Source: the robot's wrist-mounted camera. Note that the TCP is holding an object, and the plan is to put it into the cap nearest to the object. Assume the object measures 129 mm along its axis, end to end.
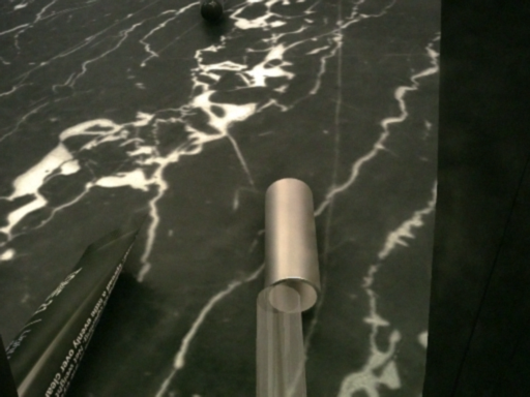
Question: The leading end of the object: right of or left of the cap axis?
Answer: left
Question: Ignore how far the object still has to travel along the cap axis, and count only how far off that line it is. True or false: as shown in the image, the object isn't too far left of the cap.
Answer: False
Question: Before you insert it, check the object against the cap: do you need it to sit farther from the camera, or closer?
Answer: Farther
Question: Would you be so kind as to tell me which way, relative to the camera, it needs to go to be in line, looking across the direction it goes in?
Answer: Away from the camera
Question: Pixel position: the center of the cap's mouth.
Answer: (292, 297)
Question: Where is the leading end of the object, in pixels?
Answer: (278, 299)
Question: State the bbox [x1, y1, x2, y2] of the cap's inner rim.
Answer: [269, 281, 316, 312]
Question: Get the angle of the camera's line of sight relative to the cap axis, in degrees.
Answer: 49.0°
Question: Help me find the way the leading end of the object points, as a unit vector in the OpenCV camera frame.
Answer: [0.00, -0.66, 0.76]
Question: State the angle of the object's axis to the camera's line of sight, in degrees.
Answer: 50.5°
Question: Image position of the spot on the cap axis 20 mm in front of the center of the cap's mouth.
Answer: (295, 366)
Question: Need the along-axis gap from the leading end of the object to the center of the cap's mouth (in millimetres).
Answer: 2.7 mm
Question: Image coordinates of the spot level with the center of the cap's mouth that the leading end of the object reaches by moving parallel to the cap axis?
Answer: (278, 290)
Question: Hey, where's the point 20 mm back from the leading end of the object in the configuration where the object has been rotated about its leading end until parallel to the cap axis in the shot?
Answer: (279, 370)
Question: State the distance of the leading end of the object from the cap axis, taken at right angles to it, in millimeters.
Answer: 4.2 mm
